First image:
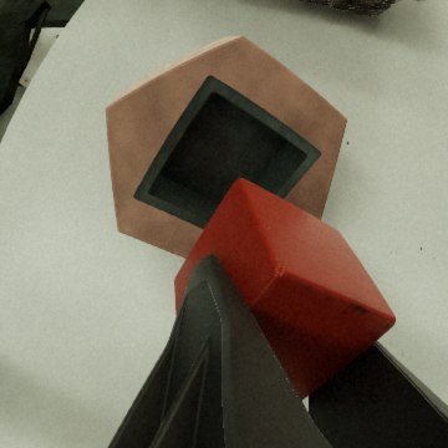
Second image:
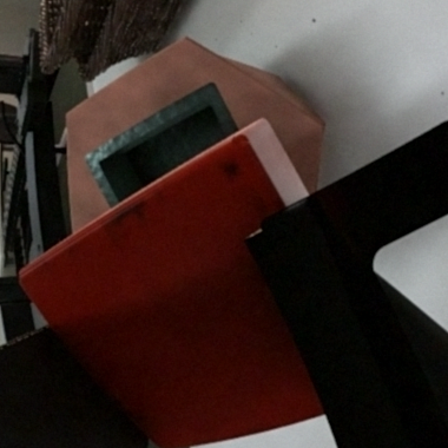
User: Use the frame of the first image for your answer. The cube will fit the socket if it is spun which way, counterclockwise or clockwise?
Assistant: clockwise

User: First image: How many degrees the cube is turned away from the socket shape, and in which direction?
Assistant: 4° counterclockwise

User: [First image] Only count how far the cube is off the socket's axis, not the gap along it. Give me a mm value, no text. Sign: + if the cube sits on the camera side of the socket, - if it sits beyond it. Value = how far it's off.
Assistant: -24.4

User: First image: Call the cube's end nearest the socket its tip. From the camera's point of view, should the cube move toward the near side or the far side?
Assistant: Toward the near side.
